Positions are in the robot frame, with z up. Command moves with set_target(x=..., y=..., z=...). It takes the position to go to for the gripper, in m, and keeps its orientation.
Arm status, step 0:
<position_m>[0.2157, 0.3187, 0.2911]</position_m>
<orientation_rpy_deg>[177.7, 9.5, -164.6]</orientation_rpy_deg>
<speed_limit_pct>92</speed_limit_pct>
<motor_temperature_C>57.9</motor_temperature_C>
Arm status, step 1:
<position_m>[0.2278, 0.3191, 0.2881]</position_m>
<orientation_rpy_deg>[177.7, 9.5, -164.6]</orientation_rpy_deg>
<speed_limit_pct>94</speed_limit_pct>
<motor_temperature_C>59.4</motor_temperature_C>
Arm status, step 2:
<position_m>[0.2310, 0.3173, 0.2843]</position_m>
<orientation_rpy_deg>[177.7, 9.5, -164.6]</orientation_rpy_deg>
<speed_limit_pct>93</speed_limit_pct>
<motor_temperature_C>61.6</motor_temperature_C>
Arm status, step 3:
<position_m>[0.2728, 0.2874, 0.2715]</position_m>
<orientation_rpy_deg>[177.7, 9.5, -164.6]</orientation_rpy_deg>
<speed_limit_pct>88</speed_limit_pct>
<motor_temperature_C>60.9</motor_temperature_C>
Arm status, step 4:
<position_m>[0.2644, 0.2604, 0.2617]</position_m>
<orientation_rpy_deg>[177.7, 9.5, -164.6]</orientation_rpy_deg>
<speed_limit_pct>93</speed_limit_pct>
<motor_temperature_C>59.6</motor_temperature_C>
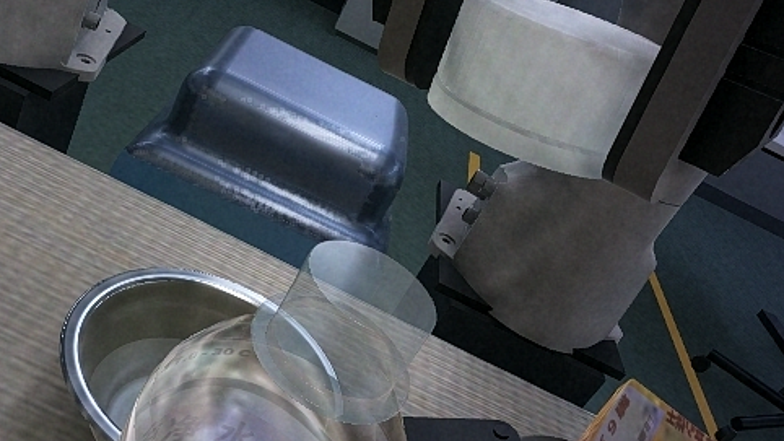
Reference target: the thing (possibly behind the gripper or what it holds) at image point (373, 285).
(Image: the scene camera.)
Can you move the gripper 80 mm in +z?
set_target(x=0.2644, y=0.2604, z=0.3417)

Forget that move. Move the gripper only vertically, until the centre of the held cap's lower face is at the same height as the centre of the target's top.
set_target(x=0.2644, y=0.2604, z=0.2242)

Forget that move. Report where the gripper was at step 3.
[0.2728, 0.2874, 0.2715]
